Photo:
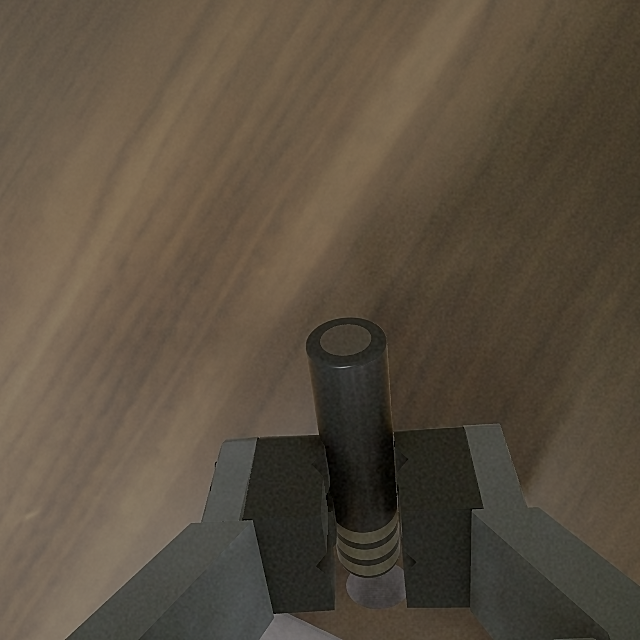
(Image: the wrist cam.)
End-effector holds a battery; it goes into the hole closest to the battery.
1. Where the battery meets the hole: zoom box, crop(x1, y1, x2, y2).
crop(190, 240, 560, 610)
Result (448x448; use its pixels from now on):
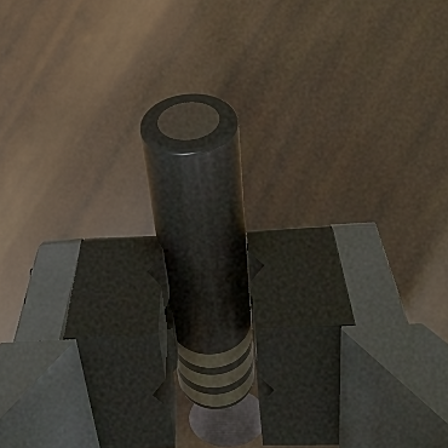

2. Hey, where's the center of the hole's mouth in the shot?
(227, 416)

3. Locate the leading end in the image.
(216, 381)

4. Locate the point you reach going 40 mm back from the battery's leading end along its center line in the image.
(192, 154)

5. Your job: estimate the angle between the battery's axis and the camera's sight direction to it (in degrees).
35°

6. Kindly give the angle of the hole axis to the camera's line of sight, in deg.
45°

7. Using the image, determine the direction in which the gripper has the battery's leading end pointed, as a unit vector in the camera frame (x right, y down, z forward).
[0.11, 0.81, 0.57]

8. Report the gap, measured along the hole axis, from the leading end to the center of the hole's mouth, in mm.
9.0 mm

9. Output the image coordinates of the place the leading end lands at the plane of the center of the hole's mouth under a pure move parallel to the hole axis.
(221, 431)

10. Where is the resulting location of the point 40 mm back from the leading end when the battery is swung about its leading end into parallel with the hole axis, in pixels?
(194, 110)

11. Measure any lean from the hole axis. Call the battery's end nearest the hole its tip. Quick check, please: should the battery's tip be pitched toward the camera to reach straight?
Yes

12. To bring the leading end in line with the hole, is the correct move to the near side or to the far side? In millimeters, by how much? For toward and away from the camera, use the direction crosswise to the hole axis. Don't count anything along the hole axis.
Far side, 2.8 mm

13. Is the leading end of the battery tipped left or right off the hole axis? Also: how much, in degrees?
Right, 1°
